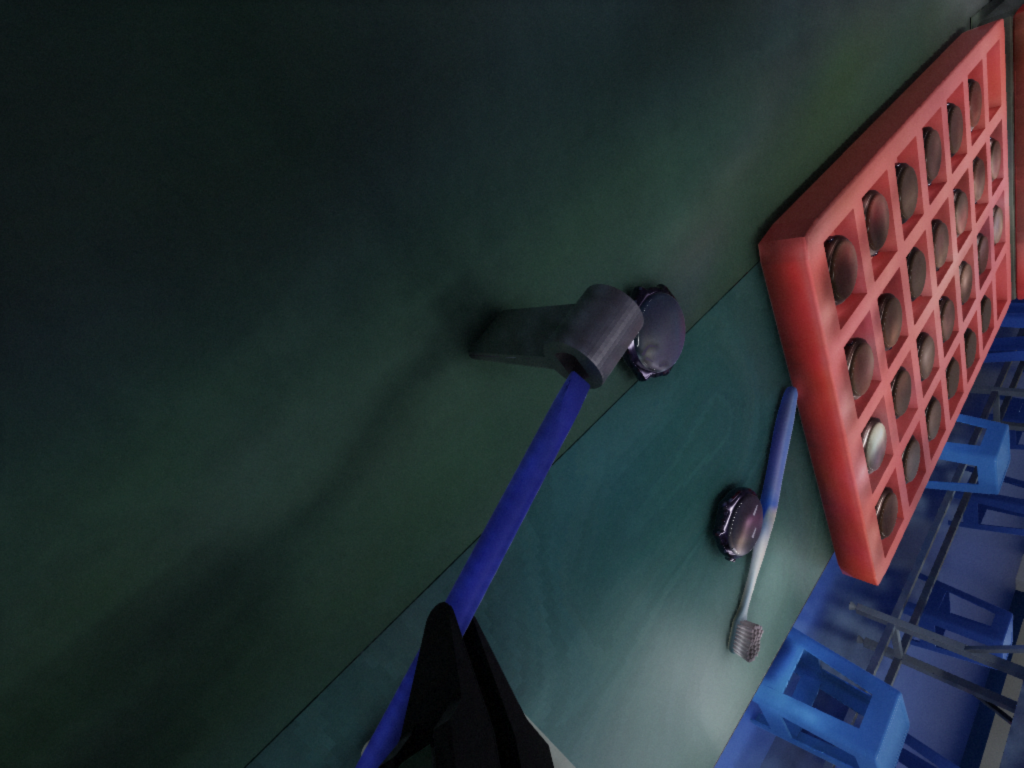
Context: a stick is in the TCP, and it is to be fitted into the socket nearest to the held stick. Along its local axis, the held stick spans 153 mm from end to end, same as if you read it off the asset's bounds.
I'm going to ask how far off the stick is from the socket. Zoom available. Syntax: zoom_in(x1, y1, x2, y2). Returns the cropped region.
zoom_in(520, 320, 670, 470)
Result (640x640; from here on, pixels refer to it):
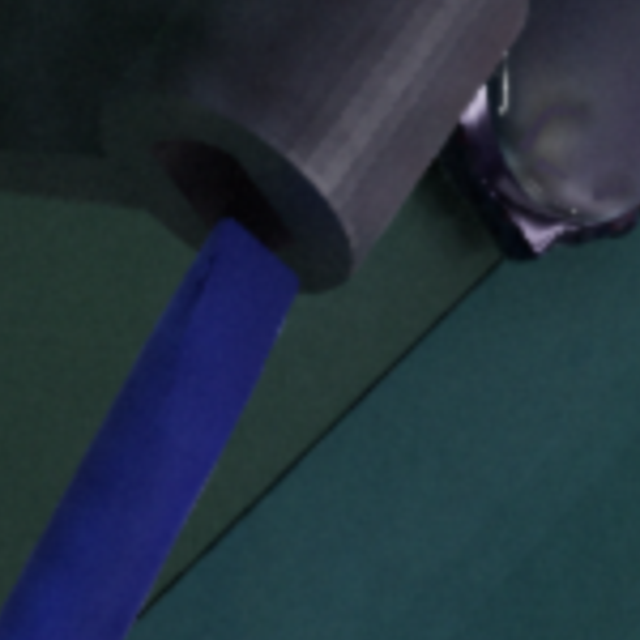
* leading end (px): (262, 247)
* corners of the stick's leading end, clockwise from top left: (219, 214), (230, 213), (305, 279), (294, 280)
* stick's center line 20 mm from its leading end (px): (137, 482)
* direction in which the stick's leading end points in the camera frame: [0.48, -0.82, 0.31]
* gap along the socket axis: 3 mm
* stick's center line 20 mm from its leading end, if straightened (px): (110, 461)
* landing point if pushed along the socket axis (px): (283, 217)
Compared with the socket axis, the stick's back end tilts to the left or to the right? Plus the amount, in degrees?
7° right
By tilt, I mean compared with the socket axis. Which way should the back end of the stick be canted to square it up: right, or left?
It should be canted left.
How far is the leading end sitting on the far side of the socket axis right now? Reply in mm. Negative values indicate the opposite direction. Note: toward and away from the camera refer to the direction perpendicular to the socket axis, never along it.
-3
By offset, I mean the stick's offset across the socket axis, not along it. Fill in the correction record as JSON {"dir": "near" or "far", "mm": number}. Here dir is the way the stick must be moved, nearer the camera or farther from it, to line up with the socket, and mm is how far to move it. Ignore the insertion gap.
{"dir": "far", "mm": 3}
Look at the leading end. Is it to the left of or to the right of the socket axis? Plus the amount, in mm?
5 mm right
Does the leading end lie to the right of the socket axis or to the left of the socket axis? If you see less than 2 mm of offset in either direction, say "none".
right
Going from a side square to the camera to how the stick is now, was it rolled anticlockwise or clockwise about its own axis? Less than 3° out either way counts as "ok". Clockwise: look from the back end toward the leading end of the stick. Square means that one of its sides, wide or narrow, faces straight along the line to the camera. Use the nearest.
clockwise
